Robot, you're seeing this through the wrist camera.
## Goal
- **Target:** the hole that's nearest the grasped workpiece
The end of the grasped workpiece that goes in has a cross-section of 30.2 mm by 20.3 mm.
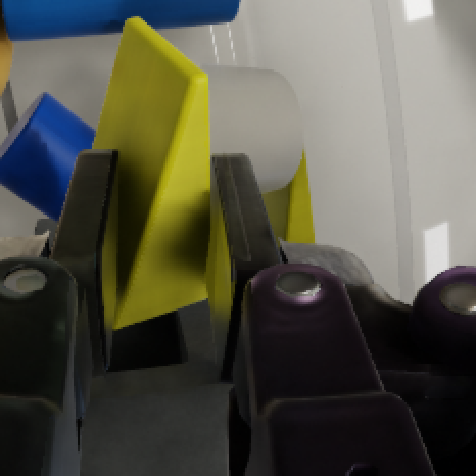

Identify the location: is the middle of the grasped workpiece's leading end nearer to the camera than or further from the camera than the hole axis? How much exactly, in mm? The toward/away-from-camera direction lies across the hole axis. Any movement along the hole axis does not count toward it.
Nearer, 3 mm

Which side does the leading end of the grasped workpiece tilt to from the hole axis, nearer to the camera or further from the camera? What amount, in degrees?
Further, 16°

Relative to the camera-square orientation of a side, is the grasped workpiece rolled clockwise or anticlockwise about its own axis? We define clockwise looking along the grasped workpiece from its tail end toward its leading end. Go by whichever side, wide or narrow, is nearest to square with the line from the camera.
Anticlockwise

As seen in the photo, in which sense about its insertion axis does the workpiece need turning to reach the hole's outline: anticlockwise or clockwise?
clockwise

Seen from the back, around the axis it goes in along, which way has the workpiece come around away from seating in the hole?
Counterclockwise

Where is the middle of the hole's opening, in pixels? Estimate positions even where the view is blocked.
(129, 326)

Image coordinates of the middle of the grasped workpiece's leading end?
(134, 266)

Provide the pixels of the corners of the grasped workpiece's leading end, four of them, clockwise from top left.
(67, 236), (153, 212), (213, 299), (111, 333)

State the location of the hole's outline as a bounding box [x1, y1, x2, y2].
[76, 285, 189, 375]

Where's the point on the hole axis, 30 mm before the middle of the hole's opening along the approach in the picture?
(110, 202)

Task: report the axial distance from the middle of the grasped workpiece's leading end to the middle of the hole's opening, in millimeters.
16 mm

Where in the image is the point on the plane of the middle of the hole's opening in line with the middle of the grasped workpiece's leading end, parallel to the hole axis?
(144, 331)

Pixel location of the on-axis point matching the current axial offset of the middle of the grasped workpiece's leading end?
(119, 262)
